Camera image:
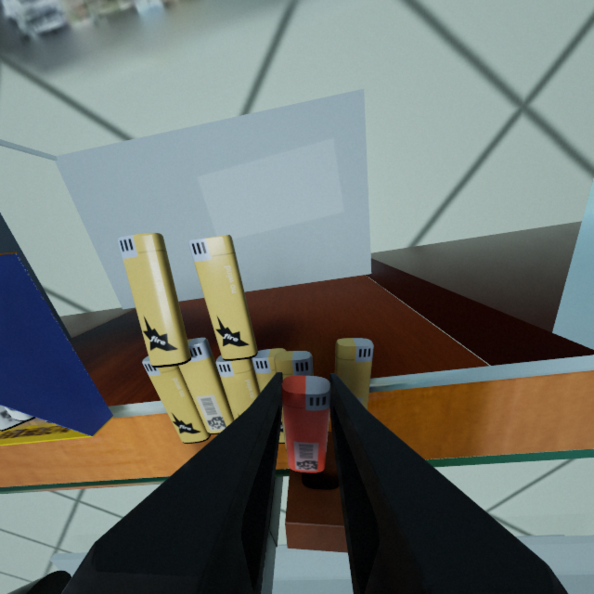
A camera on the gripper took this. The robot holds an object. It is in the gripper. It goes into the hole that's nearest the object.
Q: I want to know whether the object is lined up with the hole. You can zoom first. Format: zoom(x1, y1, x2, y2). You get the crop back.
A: zoom(220, 310, 430, 520)
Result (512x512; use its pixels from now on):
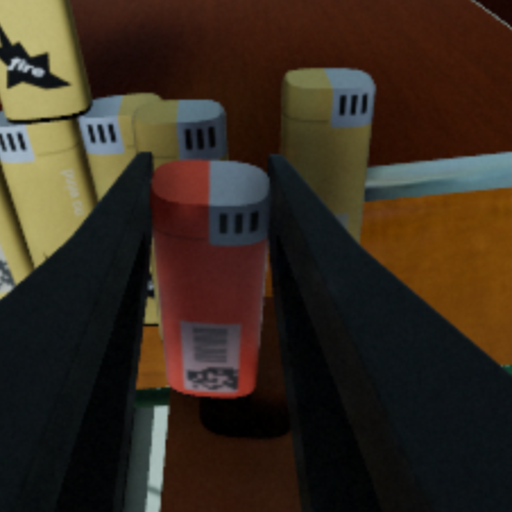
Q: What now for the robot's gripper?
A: Swing the object's tail end 10.2° away from the viewer, pivoting on its leading end. Move the object 9.4 mm to the right and 2.7 mm toward the viewer. Then guide it straight in.
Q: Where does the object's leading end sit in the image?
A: [211, 374]
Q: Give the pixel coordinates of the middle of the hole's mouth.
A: [245, 411]
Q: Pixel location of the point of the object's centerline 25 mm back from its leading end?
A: [210, 327]
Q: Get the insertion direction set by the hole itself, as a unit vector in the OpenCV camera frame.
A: [0.04, 0.95, 0.31]
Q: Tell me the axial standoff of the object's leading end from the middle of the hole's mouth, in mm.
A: 10.0
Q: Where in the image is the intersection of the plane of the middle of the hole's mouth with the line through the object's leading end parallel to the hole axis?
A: [212, 398]
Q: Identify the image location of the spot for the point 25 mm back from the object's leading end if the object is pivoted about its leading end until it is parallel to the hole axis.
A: [208, 309]
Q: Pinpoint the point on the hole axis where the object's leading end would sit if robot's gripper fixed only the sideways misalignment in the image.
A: [245, 386]
